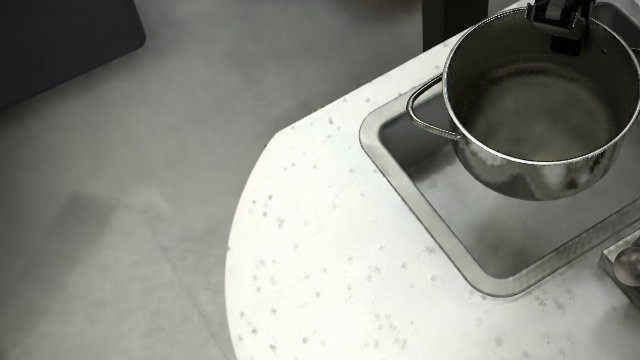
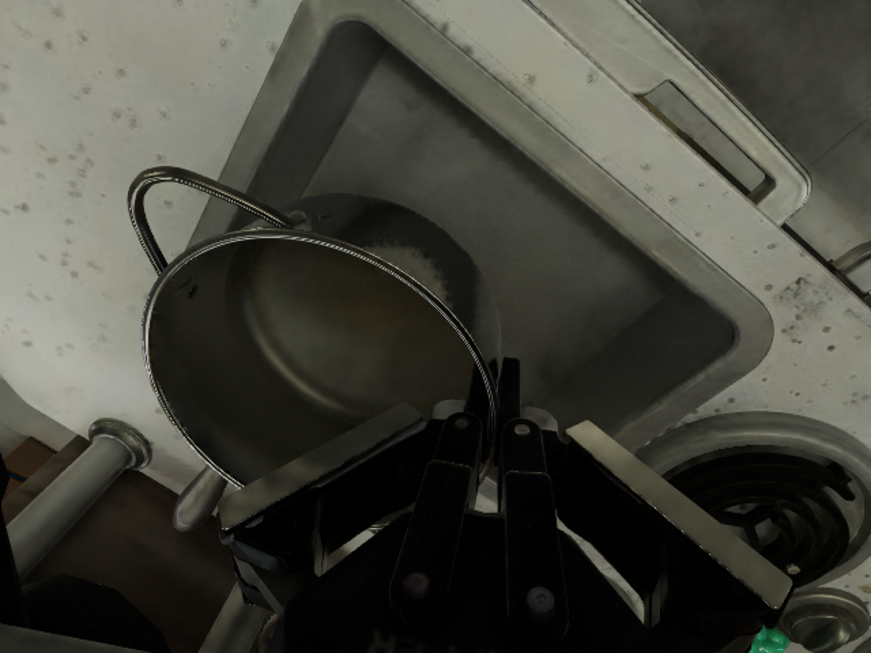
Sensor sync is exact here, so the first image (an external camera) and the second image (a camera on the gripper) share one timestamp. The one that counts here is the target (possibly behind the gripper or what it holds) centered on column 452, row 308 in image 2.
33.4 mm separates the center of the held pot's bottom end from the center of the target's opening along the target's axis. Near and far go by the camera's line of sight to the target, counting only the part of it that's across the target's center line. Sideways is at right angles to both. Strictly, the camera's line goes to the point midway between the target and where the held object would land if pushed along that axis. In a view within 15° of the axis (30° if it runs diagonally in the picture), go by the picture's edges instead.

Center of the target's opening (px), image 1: [556, 129]
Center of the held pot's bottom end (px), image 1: [534, 133]
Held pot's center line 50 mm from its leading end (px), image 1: [540, 91]
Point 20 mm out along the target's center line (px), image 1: [559, 113]
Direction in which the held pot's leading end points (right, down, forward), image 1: [0.10, 0.52, 0.85]
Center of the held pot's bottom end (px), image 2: [369, 318]
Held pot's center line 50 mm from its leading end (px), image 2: [326, 385]
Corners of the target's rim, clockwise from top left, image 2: [341, 1], [749, 338], [522, 501], [199, 282]
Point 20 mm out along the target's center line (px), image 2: [445, 328]
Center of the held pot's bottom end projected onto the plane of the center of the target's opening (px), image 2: [389, 285]
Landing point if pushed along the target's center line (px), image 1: [531, 160]

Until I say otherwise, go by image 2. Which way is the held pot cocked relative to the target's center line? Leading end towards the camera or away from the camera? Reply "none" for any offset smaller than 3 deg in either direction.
none

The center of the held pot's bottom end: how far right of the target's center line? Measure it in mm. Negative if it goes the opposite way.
-33.3

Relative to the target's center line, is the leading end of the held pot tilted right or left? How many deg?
Right, 0.9 deg

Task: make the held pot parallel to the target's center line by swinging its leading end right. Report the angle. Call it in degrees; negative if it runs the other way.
-0.9

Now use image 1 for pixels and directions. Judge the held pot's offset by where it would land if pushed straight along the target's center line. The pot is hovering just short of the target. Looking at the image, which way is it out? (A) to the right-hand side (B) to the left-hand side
B

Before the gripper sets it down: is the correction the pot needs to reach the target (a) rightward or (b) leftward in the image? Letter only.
a
